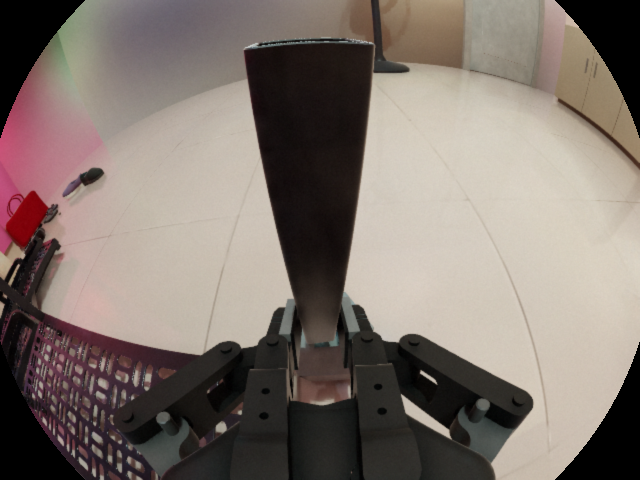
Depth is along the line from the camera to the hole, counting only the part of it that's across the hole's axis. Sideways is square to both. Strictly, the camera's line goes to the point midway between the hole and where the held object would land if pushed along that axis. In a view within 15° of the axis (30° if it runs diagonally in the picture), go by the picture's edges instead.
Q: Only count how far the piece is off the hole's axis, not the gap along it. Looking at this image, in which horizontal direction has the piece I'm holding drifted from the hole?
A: To the left.
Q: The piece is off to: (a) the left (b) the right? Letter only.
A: a
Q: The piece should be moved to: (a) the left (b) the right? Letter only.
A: b
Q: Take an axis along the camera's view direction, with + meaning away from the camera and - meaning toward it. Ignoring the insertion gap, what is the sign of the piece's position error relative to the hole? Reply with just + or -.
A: -
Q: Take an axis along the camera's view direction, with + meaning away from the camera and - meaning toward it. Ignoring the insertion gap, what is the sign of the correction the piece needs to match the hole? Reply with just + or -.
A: +
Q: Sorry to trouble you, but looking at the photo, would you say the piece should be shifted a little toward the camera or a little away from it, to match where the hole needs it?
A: away
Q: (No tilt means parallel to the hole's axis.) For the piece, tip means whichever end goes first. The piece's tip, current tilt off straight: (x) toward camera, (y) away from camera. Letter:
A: y
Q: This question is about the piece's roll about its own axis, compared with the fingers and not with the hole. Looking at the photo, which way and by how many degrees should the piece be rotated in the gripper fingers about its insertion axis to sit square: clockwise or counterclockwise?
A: clockwise, 5.6°
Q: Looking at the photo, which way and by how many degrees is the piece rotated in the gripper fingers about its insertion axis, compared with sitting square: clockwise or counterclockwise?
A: counterclockwise, 5.6°
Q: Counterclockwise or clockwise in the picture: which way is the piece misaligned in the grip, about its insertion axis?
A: counterclockwise
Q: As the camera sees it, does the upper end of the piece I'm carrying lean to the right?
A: Yes
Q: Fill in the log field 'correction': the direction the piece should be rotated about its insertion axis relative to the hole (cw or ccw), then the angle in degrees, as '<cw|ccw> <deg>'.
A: cw 6.1
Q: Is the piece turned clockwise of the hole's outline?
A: No.
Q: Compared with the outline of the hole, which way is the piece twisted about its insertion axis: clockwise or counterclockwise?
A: It's twisted counterclockwise.
